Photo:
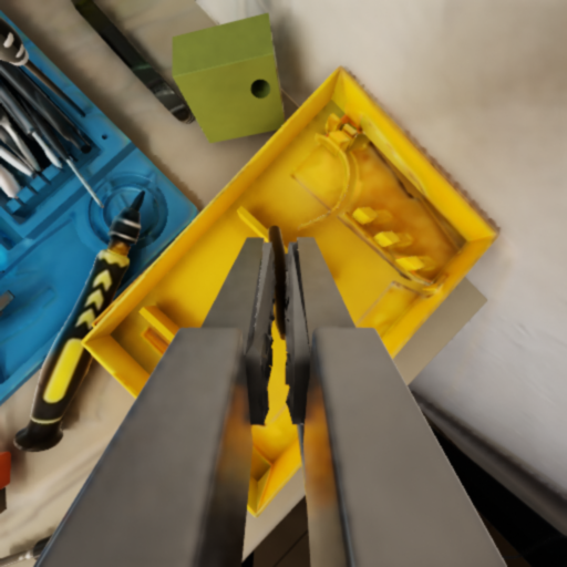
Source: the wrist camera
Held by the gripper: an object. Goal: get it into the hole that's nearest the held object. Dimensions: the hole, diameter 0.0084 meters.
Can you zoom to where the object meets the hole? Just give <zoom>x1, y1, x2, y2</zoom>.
<zoom>90, 10, 420, 340</zoom>
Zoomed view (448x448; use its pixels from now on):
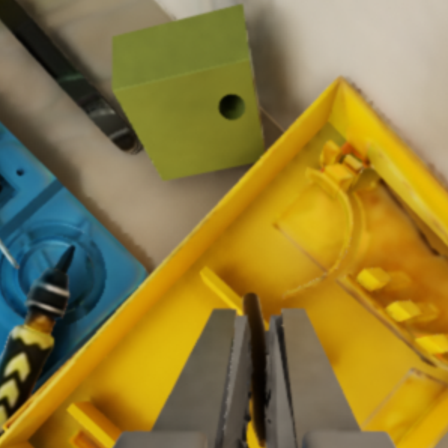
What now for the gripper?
Tilt the object's tail end 26.1° to the far side, pivoting on its leading end. Move the object 3.0 mm to the far side. Then push it straight in.
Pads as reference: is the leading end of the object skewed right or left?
Left
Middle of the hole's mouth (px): [232, 107]
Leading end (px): [250, 298]
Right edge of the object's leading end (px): [259, 297]
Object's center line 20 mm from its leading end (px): [257, 354]
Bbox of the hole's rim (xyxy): [218, 94, 245, 119]
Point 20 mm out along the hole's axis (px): [237, 160]
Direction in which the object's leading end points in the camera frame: [-0.11, -0.76, 0.64]
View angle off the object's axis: 38.4°
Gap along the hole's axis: 66.8 mm
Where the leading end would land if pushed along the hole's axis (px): [230, 98]
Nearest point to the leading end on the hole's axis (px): [251, 303]
